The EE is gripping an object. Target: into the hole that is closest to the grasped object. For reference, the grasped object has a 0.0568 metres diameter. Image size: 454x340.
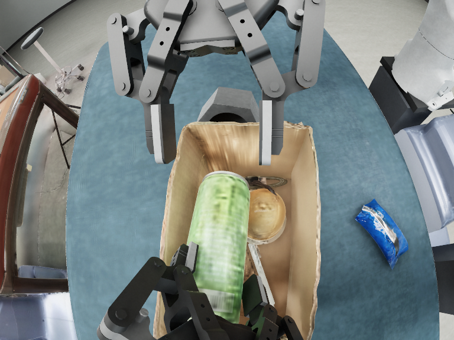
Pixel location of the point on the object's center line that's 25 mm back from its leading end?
(222, 204)

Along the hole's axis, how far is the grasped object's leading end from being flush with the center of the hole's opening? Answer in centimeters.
9.2 cm

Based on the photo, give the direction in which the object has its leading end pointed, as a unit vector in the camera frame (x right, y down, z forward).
[0.11, -0.77, 0.62]

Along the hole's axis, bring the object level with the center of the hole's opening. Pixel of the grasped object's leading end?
(234, 133)

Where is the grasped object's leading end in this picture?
(225, 185)

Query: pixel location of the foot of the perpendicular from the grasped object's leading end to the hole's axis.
(218, 182)

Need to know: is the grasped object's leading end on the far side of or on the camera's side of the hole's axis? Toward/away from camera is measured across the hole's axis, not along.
Far side

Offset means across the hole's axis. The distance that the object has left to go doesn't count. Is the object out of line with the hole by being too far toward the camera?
No

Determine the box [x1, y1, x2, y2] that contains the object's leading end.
[202, 170, 249, 198]

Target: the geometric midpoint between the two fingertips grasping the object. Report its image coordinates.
(221, 268)

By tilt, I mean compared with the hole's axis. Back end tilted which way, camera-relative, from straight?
Away from the camera.

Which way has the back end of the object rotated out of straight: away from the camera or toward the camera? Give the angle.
Away from the camera, 2°

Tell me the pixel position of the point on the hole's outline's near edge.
(231, 112)

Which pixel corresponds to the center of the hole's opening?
(228, 130)
